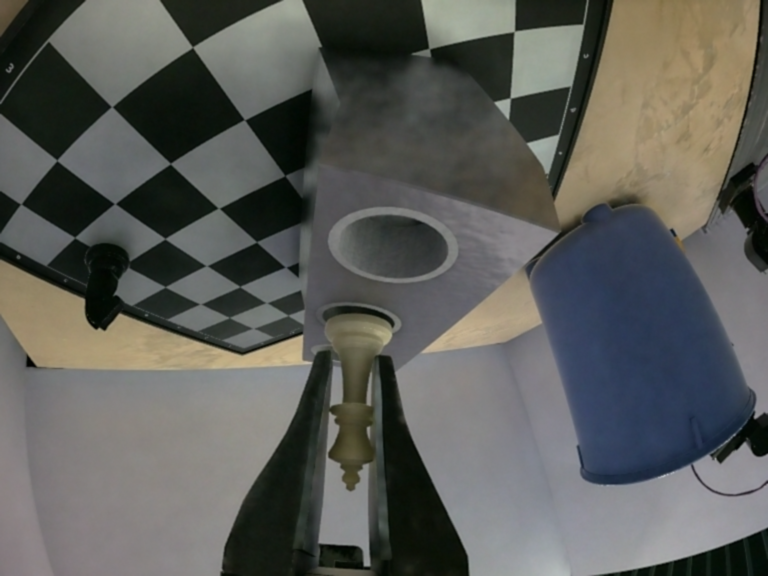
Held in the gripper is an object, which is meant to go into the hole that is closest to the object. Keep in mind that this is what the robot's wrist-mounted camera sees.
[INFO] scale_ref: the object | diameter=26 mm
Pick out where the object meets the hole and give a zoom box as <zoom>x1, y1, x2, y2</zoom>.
<zoom>190, 220, 490, 520</zoom>
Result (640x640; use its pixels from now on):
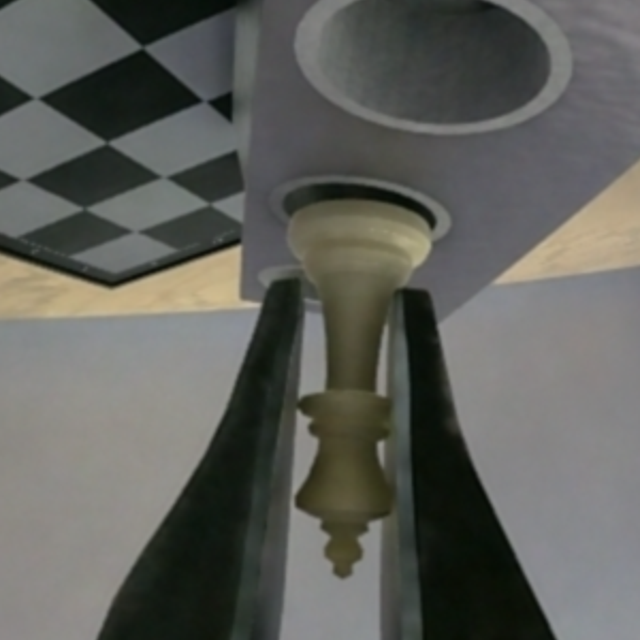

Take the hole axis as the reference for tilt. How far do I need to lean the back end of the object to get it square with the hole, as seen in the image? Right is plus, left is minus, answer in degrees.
-4°

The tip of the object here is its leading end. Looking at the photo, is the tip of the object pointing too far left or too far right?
It's pointing too far left.

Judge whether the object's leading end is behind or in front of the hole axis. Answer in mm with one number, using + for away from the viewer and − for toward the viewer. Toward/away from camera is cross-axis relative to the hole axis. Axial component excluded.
-0.4

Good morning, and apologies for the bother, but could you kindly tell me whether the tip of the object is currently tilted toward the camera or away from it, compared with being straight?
Away

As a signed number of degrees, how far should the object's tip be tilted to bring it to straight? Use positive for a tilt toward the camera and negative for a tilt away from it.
+2°
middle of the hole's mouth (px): [359, 216]
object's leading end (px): [359, 228]
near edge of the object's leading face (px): [363, 199]
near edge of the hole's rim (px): [363, 184]
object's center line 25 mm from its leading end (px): [352, 363]
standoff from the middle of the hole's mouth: 2.6 mm
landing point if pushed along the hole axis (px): [361, 215]
